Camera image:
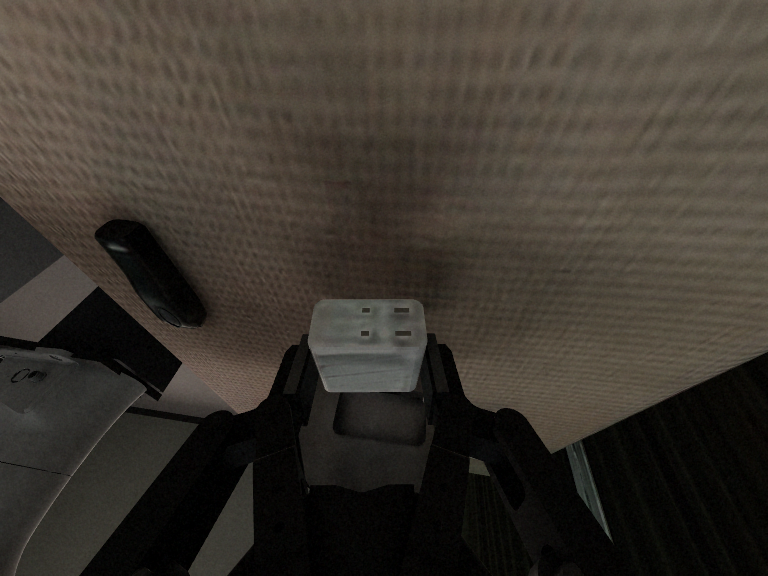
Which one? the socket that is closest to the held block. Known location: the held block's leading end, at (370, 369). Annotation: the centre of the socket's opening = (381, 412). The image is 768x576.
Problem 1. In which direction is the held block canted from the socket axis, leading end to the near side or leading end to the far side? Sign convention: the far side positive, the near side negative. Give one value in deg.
1
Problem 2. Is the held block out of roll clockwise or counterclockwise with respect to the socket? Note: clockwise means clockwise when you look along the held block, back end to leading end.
counterclockwise
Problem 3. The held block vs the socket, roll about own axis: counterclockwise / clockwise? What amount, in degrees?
8° counterclockwise
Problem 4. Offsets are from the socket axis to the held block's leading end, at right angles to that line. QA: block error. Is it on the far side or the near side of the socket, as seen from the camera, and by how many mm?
Far side, 13.4 mm
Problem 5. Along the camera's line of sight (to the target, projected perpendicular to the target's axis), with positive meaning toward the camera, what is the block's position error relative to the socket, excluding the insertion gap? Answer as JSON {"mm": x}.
{"mm": -13.4}
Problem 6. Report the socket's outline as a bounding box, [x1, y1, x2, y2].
[330, 381, 427, 447]
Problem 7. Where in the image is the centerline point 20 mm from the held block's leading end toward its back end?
(369, 353)
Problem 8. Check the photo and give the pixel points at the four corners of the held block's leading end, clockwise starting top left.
(328, 348), (413, 348), (417, 392), (322, 393)
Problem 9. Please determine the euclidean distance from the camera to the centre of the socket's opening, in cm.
20.0 cm
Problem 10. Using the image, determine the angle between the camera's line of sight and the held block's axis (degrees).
25
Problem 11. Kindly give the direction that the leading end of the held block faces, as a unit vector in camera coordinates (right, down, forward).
[-0.01, 0.65, 0.76]
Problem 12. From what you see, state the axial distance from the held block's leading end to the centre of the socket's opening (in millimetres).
33.7
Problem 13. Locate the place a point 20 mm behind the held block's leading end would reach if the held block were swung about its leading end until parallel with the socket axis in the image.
(369, 352)
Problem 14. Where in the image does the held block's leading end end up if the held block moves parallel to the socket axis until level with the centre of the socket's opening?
(371, 391)
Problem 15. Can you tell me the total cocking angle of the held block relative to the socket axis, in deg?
1
